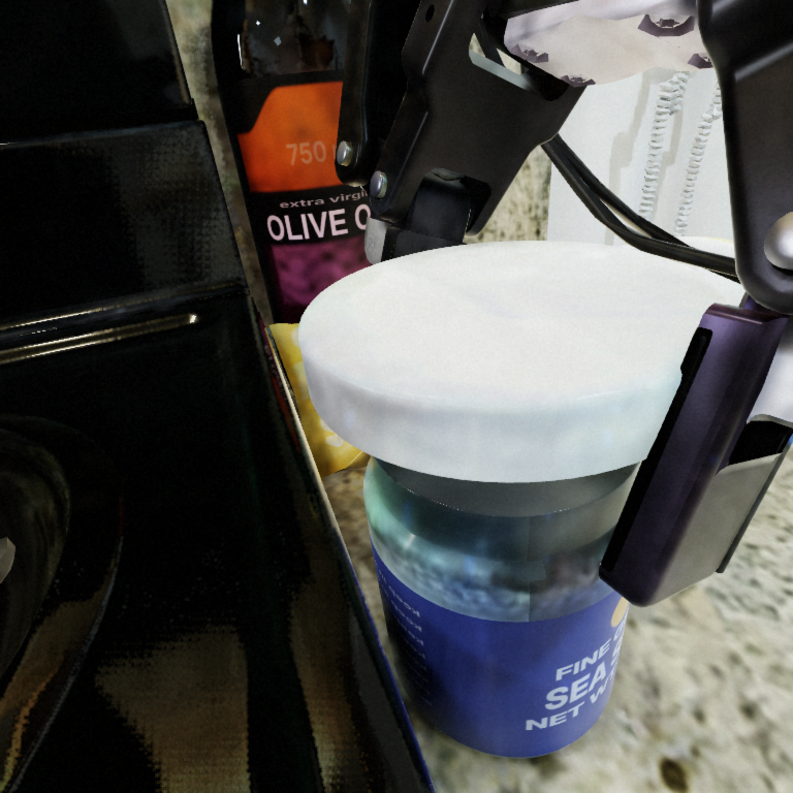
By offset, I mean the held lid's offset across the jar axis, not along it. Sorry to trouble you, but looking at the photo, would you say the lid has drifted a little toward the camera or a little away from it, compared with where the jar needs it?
toward
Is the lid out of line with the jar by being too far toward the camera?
Yes
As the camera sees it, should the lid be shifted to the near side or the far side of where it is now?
the far side
